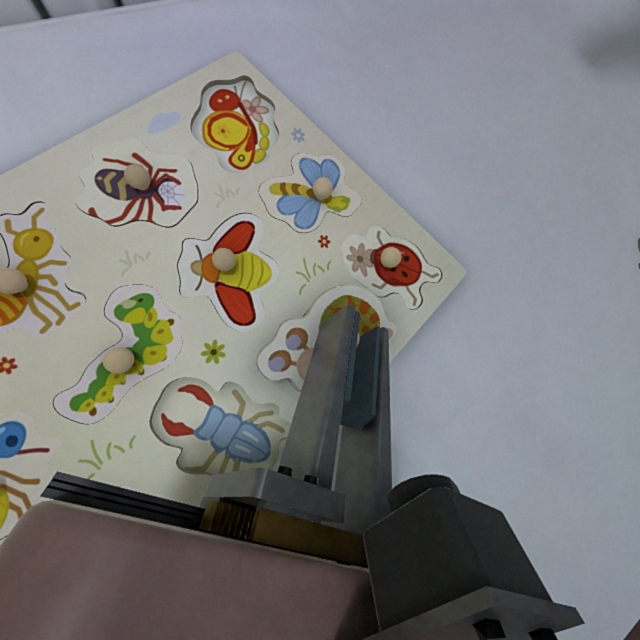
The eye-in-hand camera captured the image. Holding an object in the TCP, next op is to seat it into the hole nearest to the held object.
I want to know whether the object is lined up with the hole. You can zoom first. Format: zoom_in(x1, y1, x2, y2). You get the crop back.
zoom_in(230, 210, 450, 430)
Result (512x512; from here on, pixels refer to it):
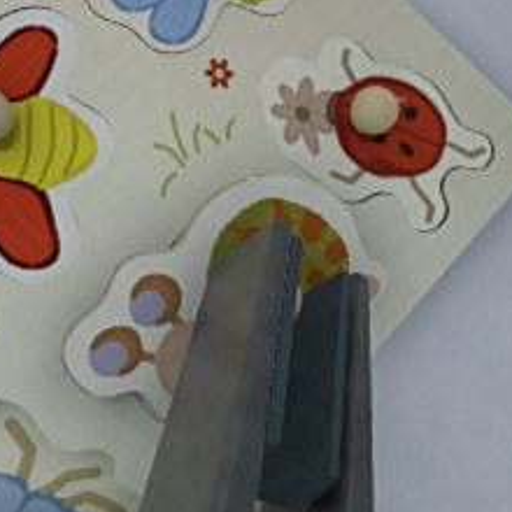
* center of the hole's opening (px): [216, 324]
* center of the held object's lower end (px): [231, 309]
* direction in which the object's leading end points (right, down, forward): [-0.34, -0.15, 0.93]
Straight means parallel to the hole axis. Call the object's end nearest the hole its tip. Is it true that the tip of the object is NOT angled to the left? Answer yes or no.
no
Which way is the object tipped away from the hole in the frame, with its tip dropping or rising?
rising
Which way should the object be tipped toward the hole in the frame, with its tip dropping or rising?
dropping
